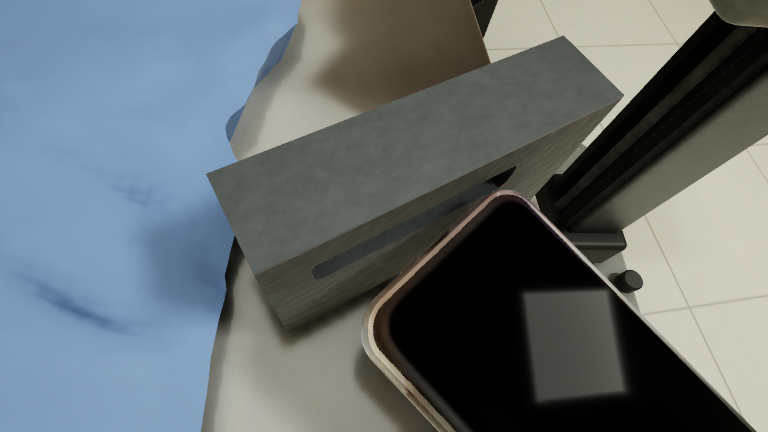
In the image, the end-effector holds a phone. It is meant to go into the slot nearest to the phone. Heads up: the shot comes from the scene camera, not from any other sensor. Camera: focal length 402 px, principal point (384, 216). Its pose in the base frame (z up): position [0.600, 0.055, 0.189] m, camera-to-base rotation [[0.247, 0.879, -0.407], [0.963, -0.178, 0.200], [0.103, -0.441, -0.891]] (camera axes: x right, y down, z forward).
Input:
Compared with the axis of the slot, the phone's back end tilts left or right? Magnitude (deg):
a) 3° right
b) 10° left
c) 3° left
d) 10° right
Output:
d

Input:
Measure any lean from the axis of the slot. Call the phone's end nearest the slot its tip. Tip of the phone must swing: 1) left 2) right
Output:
2

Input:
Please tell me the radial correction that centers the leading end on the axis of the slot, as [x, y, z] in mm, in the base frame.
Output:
[-0.8, 2.6, -1.1]

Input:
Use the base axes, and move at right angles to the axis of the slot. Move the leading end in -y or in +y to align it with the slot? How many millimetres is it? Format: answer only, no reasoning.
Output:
3 mm +y

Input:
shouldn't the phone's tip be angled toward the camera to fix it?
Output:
no

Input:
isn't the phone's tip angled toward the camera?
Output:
yes

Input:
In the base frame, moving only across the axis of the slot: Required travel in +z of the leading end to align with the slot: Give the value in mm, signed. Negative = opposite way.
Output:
-1

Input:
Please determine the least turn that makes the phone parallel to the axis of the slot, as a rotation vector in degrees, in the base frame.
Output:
[2, -7, -14]

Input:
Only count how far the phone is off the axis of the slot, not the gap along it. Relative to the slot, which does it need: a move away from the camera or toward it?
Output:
away

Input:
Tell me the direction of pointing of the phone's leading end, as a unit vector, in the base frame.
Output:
[-0.86, -0.50, 0.13]

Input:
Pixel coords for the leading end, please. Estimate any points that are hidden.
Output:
(430, 245)

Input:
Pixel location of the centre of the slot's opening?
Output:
(420, 220)

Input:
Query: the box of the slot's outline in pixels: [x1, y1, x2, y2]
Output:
[312, 166, 514, 278]

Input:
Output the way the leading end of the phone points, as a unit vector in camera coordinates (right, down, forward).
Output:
[-0.68, -0.72, 0.14]

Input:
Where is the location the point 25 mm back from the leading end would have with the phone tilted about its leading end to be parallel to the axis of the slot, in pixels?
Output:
(471, 308)

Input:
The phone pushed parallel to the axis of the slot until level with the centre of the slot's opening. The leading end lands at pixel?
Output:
(415, 222)
